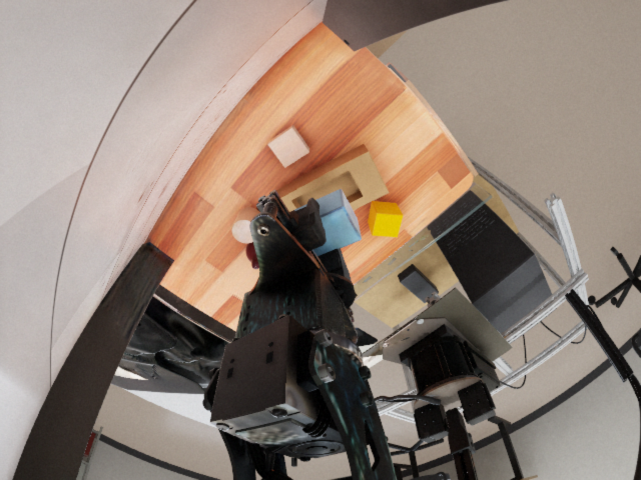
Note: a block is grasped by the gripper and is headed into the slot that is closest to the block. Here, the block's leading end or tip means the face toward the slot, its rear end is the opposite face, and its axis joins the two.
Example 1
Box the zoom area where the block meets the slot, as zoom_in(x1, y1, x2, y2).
zoom_in(210, 100, 400, 290)
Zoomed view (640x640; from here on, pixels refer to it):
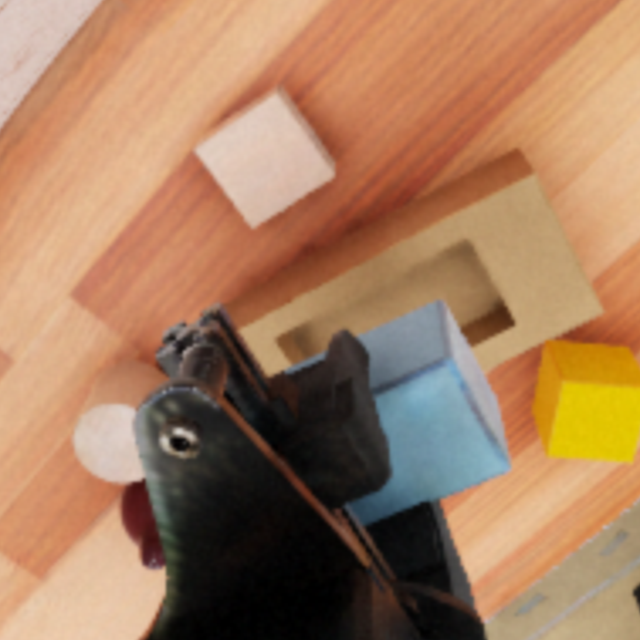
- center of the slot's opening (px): (395, 331)
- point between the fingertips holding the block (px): (344, 436)
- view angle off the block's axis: 29 degrees
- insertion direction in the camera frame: [-0.03, -0.54, 0.84]
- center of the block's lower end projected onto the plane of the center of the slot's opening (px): (344, 280)
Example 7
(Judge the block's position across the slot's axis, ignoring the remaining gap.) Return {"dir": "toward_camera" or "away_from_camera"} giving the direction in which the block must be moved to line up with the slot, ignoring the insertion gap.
{"dir": "away_from_camera"}
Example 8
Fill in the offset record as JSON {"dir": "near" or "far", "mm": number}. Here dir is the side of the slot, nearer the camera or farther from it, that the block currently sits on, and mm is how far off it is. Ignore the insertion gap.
{"dir": "near", "mm": 17}
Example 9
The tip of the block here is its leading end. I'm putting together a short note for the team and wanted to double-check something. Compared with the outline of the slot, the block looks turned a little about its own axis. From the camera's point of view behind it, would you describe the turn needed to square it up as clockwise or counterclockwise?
Counterclockwise
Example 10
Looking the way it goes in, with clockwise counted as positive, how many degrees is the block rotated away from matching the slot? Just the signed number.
+2
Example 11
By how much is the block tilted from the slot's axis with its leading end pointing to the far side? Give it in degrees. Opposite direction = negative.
-1
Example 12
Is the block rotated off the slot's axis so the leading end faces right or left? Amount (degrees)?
right, 2 degrees
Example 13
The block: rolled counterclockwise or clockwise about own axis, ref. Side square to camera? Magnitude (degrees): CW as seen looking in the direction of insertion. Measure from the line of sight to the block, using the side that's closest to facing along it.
counterclockwise, 30 degrees
